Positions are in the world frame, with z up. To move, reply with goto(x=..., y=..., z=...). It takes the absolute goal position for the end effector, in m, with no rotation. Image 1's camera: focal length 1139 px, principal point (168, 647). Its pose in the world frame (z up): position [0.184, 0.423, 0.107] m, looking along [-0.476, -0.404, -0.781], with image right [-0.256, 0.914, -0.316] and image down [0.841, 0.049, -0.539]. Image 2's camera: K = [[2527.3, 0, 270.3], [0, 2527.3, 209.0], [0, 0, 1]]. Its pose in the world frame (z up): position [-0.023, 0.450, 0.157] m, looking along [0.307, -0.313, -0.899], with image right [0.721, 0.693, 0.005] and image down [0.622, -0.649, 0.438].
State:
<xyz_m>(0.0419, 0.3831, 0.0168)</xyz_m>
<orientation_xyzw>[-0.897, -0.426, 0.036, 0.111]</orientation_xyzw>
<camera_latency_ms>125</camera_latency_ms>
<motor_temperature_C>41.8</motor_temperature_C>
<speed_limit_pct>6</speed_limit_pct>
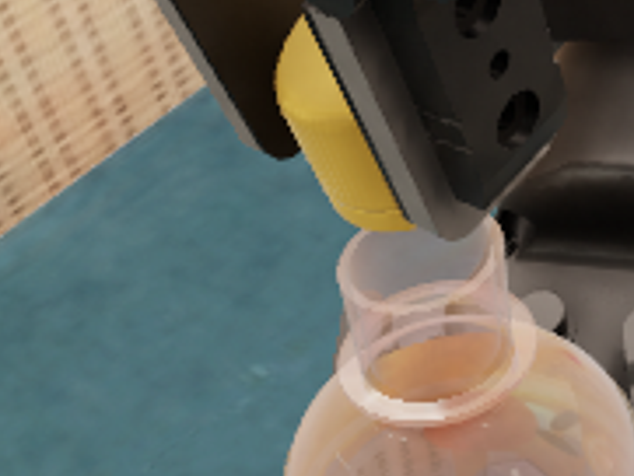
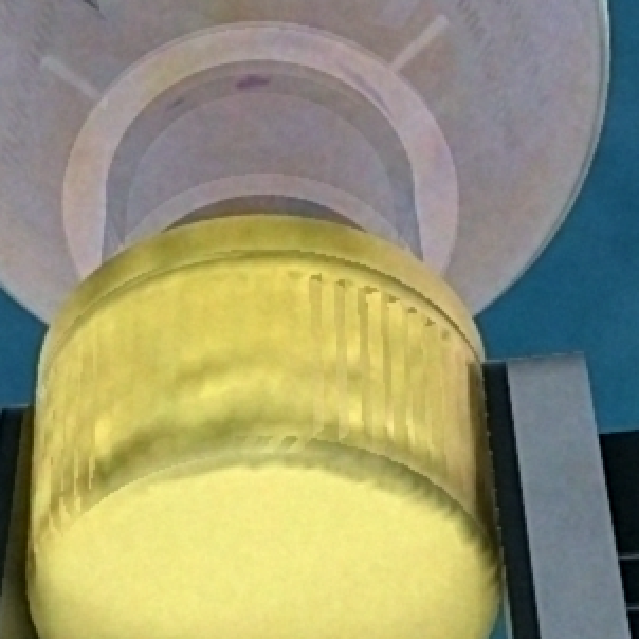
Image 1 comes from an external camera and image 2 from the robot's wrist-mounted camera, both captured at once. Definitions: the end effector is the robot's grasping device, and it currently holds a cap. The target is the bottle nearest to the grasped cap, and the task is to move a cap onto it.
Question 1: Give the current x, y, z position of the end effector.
(0.0419, 0.3831, 0.0168)
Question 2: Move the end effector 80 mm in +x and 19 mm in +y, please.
goto(x=0.1219, y=0.4021, z=0.0168)
